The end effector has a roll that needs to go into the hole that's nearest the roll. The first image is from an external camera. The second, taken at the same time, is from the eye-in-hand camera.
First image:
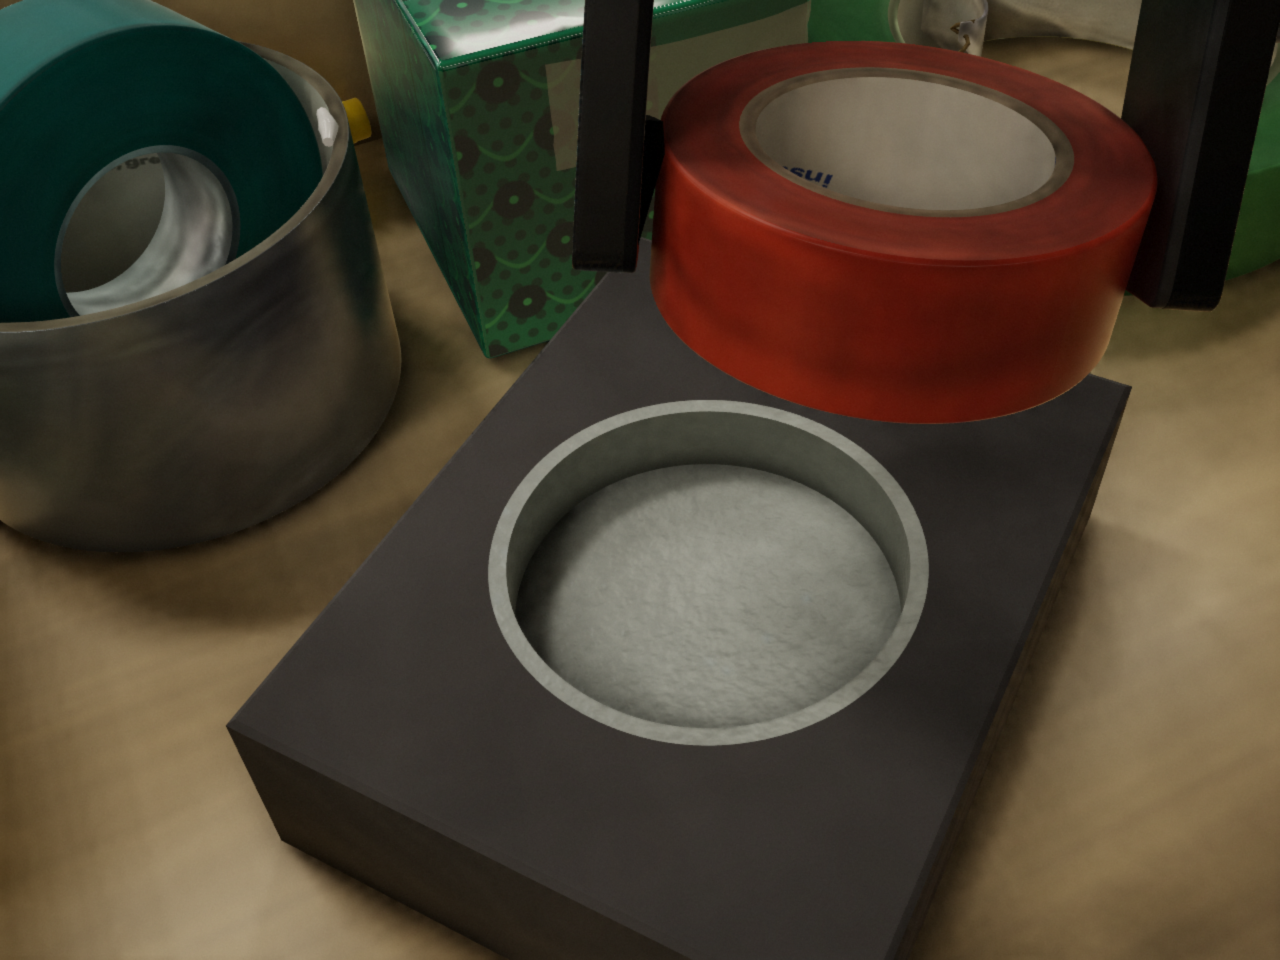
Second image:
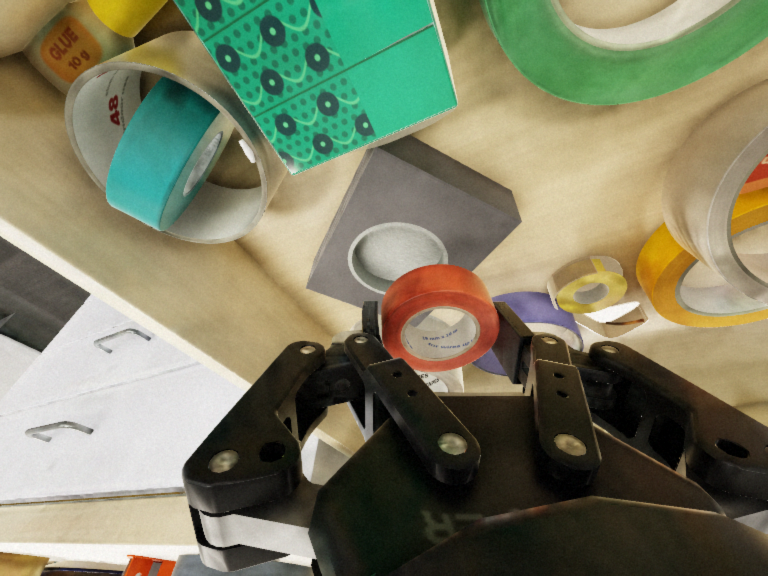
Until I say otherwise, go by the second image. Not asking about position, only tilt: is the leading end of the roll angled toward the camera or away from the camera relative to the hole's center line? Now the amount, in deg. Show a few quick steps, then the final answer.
If it were straight, the roll would be seen about 51° from end-on
It's seen about 43° from end-on
Its rear end leans 51 - 43 = 8° toward the camera, so its leading end points away from the camera
So: 8 deg away

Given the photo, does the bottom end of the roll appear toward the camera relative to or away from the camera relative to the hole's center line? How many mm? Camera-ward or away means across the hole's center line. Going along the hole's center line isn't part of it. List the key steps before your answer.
The second image: leading end at [434, 307], hole at [397, 263]
The first image: leading end at [877, 288], hole at [707, 553]
Let g be the gap along the axis, d the offset away from the second image's camera, and s the offset to the right in the second image
s ≈ 20.2 mm
In the second image it looks 21.1 mm out along the axis: 0.69 g + 0.73 d - 0.05 s = 21.1
In the first image it looks 31.1 mm out along the axis: 0.63 g - 0.78 d + 0.05 s = 31.1
Solving: g = 39.3 mm, d = -6.8 mm
So: 6.8 mm toward

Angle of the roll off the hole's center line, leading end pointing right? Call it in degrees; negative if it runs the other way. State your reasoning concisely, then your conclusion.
Leading end at [434, 307]
10 mm back along its center line: [437, 321]
If it were straight, that would be at [435, 323]
The difference has a component of 1.8 px right
At about 2.12 px/mm, that's 1.8 / 2.12 = 0.8 mm
Its rear end leans asin(0.8 / 10) = 5° that way, so its leading end points left
So: -5

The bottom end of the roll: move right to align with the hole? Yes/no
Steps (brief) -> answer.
Leading end at [434, 307], hole at [397, 263]
Gap along the axis ≈ 39.4 mm
Pushed straight in, it lands at [432, 254]
Its miss has a component of 34.8 px right
Scale that way ≈ 1.72 px/mm
Offset = 34.8 / 1.72 = 20.2 mm
So: No
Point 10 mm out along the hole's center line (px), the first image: [707, 505]
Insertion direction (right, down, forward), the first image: [0.03, 0.67, 0.74]
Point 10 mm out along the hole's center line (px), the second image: [396, 275]
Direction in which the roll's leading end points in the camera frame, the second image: [-0.01, -0.63, 0.78]
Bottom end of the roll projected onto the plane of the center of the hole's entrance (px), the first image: [850, 509]

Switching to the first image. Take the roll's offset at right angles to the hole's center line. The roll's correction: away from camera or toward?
Toward the camera.

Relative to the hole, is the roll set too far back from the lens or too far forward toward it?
Too far back from the lens, 9.7 mm.

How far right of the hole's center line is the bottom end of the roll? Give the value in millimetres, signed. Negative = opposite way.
19.0

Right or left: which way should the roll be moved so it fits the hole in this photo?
left

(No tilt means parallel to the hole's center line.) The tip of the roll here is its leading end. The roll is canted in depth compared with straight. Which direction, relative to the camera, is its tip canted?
Toward the camera

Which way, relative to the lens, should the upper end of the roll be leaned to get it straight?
Toward the lens
